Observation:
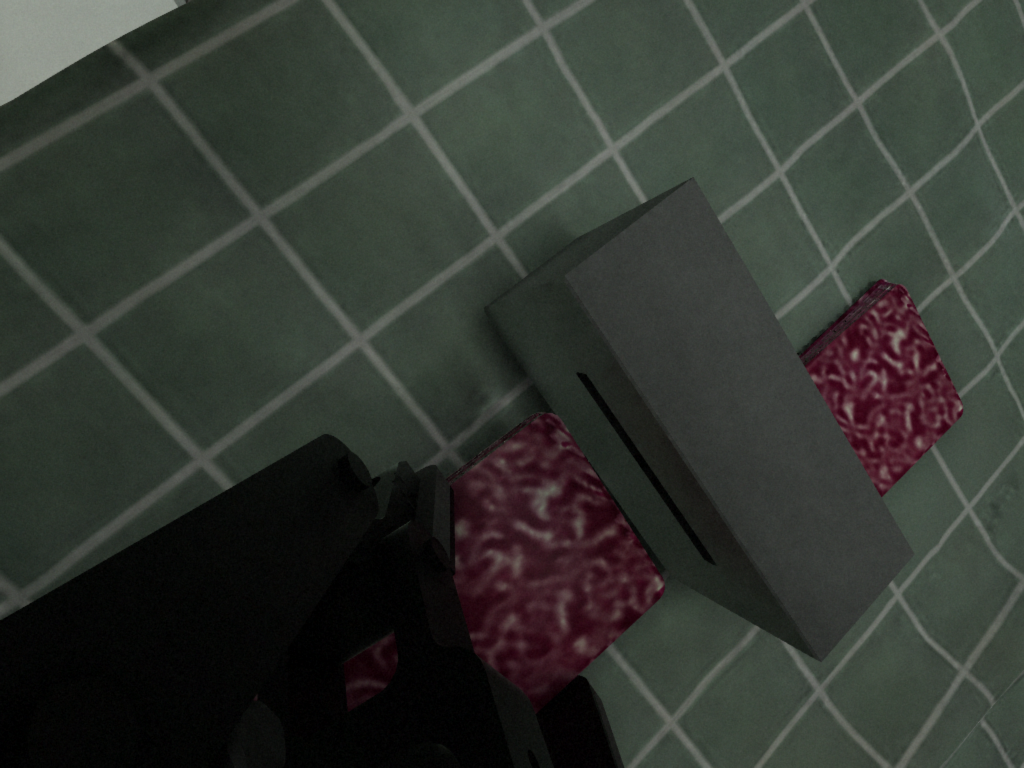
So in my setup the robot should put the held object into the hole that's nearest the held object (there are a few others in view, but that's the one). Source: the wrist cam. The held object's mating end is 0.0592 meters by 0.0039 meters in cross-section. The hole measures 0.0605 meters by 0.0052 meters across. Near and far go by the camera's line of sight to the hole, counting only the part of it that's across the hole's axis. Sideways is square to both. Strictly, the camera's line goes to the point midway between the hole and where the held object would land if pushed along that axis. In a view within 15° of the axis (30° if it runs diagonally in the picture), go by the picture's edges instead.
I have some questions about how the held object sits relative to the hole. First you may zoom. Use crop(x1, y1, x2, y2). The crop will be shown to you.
crop(360, 230, 830, 700)
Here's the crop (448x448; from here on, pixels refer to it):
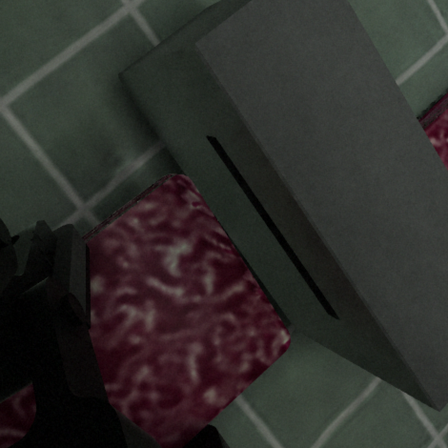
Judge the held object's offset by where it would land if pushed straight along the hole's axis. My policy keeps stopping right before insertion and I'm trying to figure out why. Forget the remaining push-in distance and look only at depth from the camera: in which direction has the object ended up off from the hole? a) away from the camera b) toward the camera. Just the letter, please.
a
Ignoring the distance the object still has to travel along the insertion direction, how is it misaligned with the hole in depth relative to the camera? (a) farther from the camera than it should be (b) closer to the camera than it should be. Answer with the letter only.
a
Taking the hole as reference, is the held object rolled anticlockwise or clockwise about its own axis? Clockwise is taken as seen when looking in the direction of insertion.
clockwise
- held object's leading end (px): x=240, y=257
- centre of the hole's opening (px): x=275, y=231
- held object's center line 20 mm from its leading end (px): x=180, y=307
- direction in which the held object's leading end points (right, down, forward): [0.79, -0.57, 0.24]
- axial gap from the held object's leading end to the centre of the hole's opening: 10.1 mm
